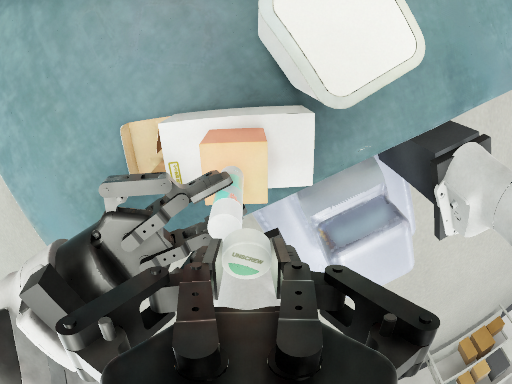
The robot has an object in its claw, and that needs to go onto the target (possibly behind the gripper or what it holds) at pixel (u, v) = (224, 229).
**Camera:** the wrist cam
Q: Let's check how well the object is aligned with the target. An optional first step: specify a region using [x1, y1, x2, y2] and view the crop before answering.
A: [210, 170, 360, 320]
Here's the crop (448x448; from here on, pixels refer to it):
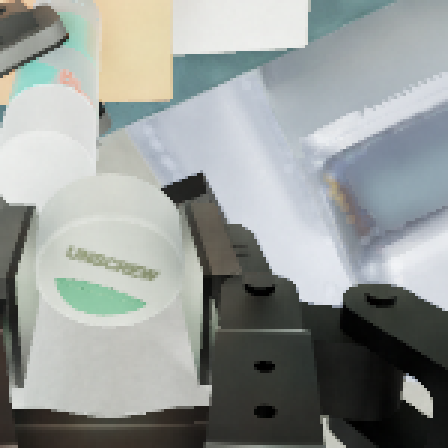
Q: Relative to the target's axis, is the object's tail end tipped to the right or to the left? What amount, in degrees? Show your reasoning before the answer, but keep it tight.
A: Leading end at [109, 233]
10 mm back along its center line: [109, 263]
If it were straight, that would be at [109, 263]
The difference has a component of 0.7 px to the right
At about 4.86 px/mm, that's 0.7 / 4.86 = 0.1 mm
Its tail end leans asin(0.1 / 10) = 1° that way, so its leading end points to the left
Answer: 1° right
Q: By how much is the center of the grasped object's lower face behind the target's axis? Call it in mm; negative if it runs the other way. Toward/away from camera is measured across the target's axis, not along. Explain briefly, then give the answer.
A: Leading end at [109, 233], target at [43, 177]
Gap along the axis ≈ 17.9 mm
Pushed straight on, it lands at [109, 185]
Its miss has a component of 3.1 px away from the viewer
Scale that way ≈ 3.47 px/mm
Offset = 3.1 / 3.47 = 0.9 mm
Answer: 0.9
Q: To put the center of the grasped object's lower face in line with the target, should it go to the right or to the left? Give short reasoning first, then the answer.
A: Leading end at [109, 233], target at [43, 177]
Gap along the axis ≈ 17.9 mm
Pushed straight on, it lands at [109, 185]
Its miss has a component of 66.9 px to the right
Scale that way ≈ 4.25 px/mm
Offset = 66.9 / 4.25 = 15.7 mm
Answer: left
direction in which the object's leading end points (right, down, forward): [-0.04, -0.45, 0.89]
